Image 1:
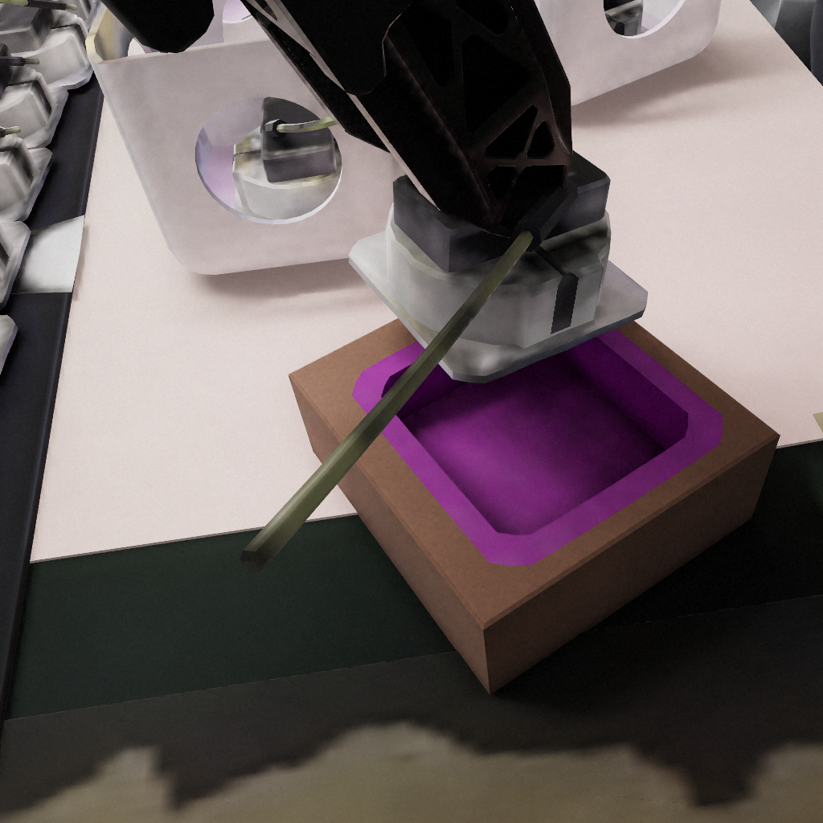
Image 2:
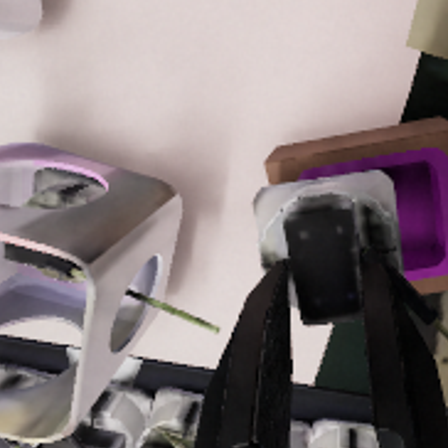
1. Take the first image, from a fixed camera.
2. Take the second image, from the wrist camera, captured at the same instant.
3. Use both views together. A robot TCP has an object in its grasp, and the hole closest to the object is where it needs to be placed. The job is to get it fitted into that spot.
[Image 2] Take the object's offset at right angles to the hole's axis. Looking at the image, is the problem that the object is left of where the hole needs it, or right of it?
It's left of it.
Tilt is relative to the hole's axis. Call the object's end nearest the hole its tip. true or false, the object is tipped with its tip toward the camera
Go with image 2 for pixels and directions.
false
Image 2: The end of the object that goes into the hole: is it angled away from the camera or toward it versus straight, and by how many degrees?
Away from the camera, 6.9°
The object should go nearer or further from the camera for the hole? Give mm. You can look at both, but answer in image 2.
Further, 3.7 mm.
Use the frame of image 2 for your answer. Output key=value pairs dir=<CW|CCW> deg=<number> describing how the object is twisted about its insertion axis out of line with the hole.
dir=CW deg=1.8
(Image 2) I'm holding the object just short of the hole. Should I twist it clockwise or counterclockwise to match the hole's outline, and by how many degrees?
Counterclockwise, 1.8 degrees.
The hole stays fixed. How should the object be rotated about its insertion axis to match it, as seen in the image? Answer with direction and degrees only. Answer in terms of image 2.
counterclockwise 1.8 degrees
